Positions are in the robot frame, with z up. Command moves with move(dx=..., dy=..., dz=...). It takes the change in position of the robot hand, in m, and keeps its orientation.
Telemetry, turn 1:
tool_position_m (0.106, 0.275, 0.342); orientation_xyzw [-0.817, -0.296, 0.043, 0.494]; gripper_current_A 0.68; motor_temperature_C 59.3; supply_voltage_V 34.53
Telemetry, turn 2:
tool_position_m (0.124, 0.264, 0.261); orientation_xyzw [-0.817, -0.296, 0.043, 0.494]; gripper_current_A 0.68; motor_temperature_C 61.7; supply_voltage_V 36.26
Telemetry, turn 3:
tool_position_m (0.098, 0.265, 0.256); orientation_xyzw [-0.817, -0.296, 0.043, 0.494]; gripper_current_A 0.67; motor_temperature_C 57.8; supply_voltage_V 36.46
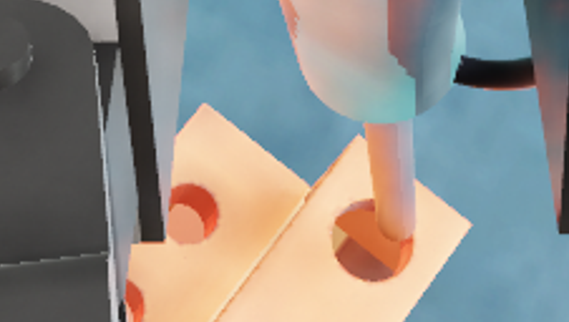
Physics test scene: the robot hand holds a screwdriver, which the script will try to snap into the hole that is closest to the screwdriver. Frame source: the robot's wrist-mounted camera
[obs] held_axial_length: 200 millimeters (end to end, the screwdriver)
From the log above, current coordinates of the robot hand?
(0.098, 0.265, 0.256)
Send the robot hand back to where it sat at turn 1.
move(dx=0.008, dy=0.010, dz=0.086)
